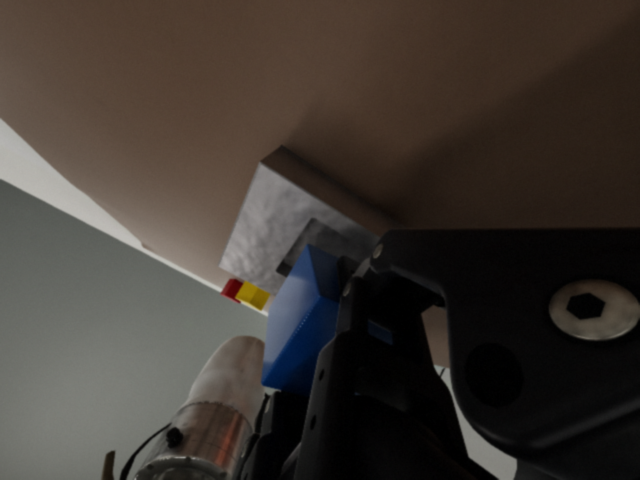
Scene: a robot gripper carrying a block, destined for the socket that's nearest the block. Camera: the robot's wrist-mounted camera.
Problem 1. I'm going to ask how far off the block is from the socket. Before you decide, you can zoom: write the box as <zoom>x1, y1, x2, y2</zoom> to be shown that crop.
<zoom>230, 180, 440, 390</zoom>
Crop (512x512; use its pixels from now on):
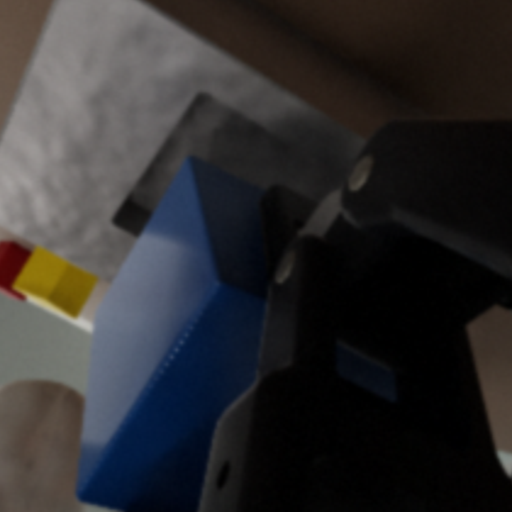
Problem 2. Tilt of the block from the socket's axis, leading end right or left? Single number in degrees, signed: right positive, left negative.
-16
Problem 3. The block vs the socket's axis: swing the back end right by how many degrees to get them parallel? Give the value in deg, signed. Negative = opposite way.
-16
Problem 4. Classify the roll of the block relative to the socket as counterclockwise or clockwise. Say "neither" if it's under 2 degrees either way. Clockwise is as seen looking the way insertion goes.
neither
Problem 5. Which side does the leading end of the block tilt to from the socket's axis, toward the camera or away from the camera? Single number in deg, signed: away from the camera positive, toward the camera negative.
+17
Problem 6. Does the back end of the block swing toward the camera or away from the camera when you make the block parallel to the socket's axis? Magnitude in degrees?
away, 17 degrees
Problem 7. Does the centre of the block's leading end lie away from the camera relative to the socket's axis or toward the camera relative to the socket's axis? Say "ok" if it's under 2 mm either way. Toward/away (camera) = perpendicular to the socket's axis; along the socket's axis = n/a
away
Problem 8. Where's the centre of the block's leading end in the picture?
[225, 272]
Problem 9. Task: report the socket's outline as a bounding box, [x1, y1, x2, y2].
[109, 88, 387, 307]
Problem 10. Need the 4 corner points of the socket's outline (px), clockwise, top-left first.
[200, 88], [387, 203], [266, 307], [109, 222]
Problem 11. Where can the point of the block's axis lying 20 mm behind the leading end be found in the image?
[239, 325]
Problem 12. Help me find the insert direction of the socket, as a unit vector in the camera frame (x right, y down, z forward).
[0.18, -0.57, 0.80]
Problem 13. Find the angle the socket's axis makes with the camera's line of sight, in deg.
43 degrees
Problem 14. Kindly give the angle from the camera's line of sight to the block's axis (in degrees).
36 degrees
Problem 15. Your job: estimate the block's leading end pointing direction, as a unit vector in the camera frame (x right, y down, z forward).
[-0.14, -0.37, 0.92]
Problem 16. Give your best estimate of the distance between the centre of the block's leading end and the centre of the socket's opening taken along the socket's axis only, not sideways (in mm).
13.1 mm
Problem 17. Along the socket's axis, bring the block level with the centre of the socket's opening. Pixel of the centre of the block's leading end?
[233, 235]
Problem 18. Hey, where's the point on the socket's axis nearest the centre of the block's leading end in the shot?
[230, 249]
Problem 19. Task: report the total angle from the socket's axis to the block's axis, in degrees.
23 degrees
